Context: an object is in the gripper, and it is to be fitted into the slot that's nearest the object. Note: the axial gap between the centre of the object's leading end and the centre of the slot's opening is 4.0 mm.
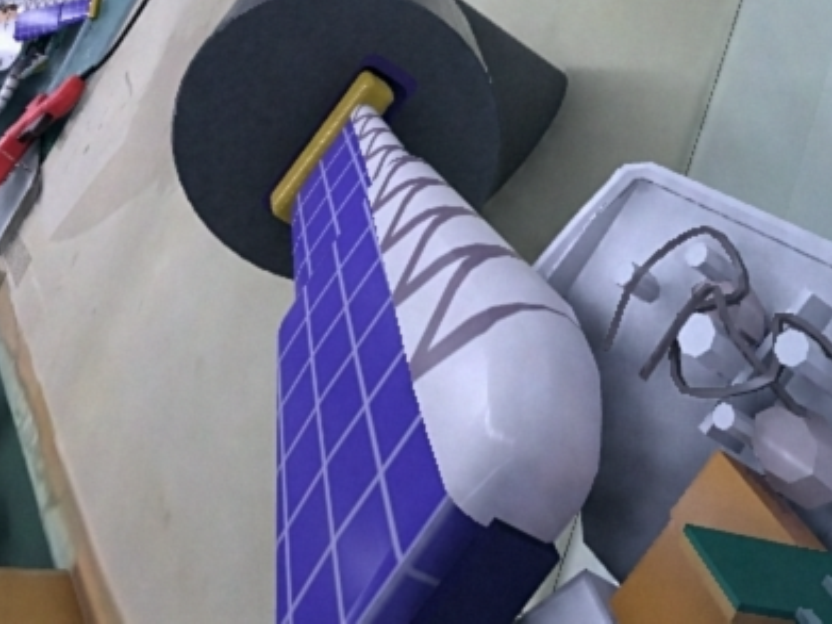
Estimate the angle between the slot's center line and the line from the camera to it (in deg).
26 degrees

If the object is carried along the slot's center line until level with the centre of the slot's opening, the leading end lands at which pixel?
[330, 133]

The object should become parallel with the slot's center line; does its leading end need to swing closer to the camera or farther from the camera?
Closer

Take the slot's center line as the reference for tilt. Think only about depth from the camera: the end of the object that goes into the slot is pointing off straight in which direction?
Away from the camera

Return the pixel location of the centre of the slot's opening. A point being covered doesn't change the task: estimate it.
[337, 144]

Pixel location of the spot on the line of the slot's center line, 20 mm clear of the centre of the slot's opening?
[332, 183]

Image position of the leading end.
[329, 140]

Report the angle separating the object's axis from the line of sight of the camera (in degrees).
22 degrees

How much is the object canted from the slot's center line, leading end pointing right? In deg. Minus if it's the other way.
-10

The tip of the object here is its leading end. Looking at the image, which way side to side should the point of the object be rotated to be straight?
Right

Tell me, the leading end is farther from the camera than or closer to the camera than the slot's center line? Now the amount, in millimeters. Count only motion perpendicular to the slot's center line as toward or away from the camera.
Closer, 2.8 mm

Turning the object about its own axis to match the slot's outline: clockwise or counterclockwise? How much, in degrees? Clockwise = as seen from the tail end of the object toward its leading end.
Counterclockwise, 3 degrees
